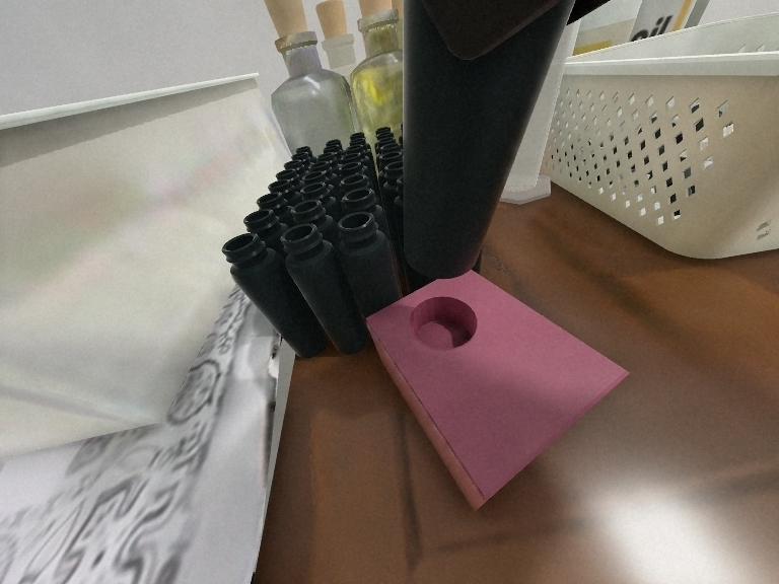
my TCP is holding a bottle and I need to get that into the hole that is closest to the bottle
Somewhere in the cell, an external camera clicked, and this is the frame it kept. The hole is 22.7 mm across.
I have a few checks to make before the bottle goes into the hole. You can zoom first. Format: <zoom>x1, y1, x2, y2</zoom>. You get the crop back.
<zoom>260, 60, 660, 460</zoom>
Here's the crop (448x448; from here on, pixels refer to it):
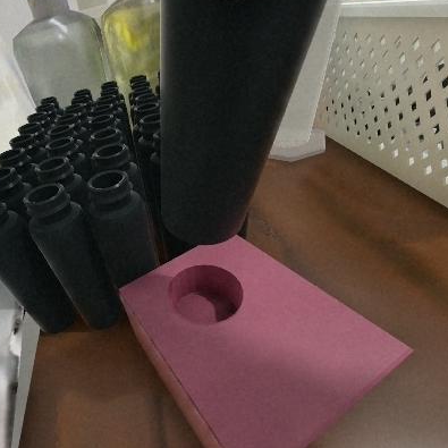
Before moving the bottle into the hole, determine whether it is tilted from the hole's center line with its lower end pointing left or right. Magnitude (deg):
8.6° left
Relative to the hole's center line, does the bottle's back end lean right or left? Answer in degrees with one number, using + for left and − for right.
-8.6
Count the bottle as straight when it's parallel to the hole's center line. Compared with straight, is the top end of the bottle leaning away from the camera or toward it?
Toward
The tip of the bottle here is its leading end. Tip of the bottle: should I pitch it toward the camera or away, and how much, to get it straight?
Toward, 10.9°
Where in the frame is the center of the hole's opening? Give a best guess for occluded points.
(204, 291)
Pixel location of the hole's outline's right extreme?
(243, 290)
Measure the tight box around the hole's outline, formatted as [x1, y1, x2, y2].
[167, 264, 243, 323]
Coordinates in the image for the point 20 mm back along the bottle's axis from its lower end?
(215, 132)
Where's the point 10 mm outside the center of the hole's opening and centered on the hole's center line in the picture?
(203, 269)
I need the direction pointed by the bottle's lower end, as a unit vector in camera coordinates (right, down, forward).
[0.05, 0.56, 0.82]
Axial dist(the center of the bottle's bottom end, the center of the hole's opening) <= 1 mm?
no
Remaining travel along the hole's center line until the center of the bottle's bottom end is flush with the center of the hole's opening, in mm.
28.4 mm
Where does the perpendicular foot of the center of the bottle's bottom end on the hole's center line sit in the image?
(200, 215)
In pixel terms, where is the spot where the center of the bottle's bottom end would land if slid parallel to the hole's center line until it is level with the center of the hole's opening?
(204, 291)
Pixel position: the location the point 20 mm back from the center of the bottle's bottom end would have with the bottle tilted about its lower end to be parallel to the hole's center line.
(197, 124)
